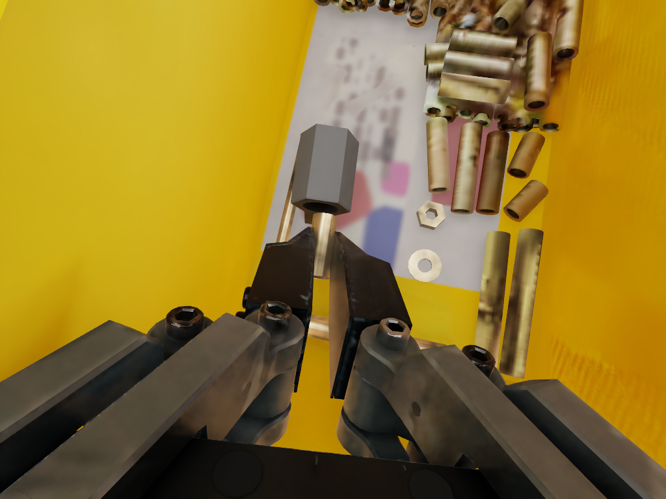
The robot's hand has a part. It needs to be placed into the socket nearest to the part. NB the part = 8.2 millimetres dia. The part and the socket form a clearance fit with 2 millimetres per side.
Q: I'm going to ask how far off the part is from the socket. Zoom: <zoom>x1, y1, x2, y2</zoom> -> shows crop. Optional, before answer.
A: <zoom>260, 190, 370, 300</zoom>
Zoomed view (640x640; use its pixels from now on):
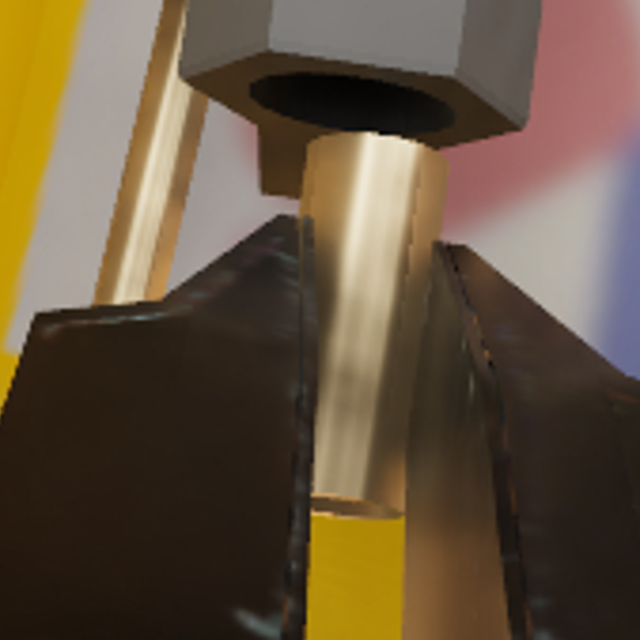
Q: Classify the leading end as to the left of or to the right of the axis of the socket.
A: Right
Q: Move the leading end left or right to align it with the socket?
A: Left
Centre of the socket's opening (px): (352, 105)
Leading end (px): (378, 157)
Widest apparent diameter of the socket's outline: 210 px
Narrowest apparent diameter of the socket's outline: 55 px
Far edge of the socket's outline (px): (349, 131)
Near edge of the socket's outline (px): (355, 75)
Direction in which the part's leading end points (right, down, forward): [0.12, -0.97, 0.23]
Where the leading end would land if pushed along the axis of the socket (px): (385, 108)
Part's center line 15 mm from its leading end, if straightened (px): (344, 410)
